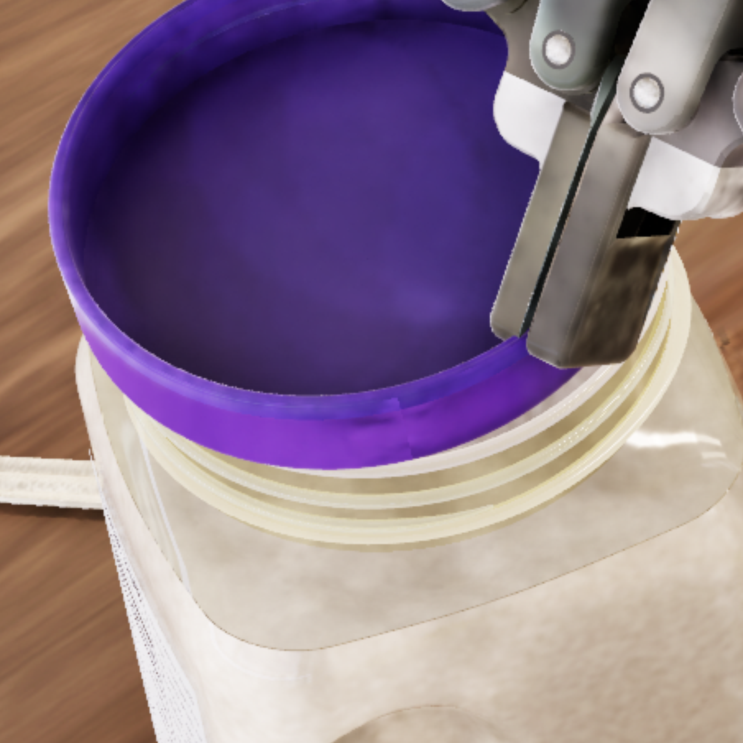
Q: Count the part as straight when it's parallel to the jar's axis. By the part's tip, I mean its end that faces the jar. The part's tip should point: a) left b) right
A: a
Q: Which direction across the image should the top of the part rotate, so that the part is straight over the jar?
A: Right
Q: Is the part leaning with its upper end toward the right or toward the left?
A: Its upper end is leaning toward the left.
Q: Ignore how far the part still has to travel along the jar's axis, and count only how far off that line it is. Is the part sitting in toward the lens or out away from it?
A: in
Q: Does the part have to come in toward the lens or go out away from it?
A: out
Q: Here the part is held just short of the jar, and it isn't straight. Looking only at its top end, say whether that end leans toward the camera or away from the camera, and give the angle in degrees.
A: Toward the camera, 4°
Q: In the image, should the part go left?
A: No
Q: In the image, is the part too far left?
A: Yes
